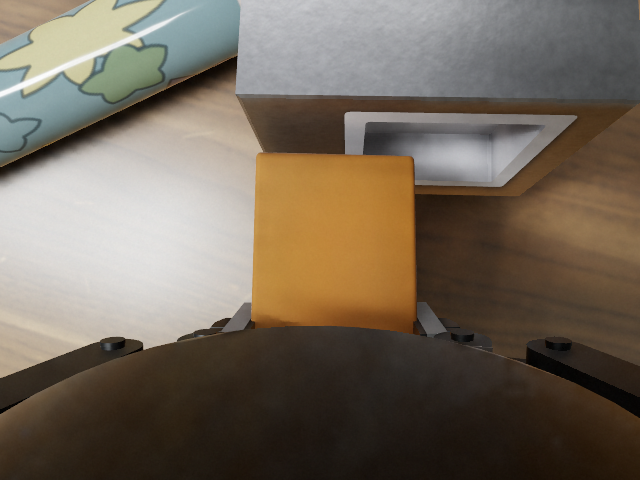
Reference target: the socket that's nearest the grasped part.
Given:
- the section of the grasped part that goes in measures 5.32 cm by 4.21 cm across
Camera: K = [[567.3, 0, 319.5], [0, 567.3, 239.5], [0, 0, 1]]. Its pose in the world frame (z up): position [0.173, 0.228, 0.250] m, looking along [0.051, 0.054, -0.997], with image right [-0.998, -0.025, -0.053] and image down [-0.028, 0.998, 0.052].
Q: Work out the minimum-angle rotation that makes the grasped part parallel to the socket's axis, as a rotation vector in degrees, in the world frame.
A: [-1, 0, 0]

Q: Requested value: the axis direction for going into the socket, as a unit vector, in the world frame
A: [0.00, -0.98, -0.20]

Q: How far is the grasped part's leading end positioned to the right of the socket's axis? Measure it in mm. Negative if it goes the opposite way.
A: -31.1

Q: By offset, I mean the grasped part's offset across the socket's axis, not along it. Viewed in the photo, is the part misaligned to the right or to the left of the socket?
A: Left

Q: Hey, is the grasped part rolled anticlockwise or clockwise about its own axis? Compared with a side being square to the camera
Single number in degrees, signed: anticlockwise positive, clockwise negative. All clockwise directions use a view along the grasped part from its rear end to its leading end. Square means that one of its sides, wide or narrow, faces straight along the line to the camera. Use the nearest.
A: +1

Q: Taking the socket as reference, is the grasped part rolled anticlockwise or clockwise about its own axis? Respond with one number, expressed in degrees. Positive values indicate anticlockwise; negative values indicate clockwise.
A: -1

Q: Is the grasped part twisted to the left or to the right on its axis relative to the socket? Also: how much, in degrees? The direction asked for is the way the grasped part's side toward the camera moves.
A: 1° right

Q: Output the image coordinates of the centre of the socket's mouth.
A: x=438, y=156

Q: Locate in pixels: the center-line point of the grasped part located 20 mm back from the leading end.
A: x=333, y=243

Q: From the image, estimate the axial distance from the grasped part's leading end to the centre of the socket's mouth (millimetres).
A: 8.1

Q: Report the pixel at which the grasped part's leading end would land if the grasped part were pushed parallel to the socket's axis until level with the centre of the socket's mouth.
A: x=336, y=153
